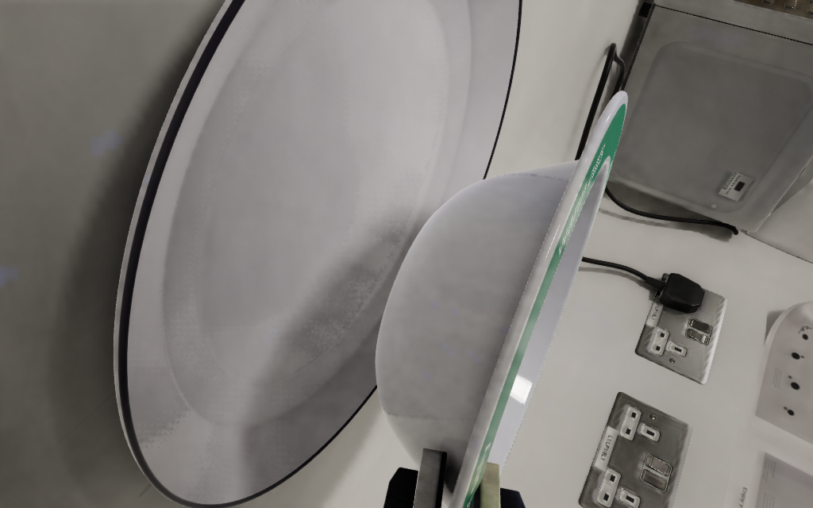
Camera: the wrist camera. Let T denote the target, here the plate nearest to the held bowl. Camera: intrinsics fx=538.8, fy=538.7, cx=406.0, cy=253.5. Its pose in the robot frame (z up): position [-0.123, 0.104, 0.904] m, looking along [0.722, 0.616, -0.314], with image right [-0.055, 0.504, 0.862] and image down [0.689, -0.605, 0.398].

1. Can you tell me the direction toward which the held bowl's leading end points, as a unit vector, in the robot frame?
[0.06, -0.05, -1.00]
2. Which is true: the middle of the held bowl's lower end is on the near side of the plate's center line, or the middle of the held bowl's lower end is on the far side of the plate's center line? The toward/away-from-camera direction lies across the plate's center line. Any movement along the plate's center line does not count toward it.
far side
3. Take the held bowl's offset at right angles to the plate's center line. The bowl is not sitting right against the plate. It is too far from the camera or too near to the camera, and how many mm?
Too far from the camera, by 30.9 mm.
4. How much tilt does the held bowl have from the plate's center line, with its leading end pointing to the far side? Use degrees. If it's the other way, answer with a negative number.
1
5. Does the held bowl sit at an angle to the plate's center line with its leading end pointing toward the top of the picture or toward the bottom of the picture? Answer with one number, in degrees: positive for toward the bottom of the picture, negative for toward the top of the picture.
4
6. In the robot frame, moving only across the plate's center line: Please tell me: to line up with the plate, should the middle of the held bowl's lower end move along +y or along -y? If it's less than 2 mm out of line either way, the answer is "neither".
-y
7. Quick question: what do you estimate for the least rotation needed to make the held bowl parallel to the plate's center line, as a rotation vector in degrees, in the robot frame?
[3, 4, 0]
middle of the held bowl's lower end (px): (423, 295)
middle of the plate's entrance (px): (392, 217)
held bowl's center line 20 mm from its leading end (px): (473, 314)
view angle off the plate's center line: 69°
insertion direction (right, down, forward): [-0.86, -0.40, 0.31]
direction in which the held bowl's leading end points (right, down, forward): [-0.89, -0.32, 0.33]
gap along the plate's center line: 0.0121 m
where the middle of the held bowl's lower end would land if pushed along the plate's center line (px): (395, 281)
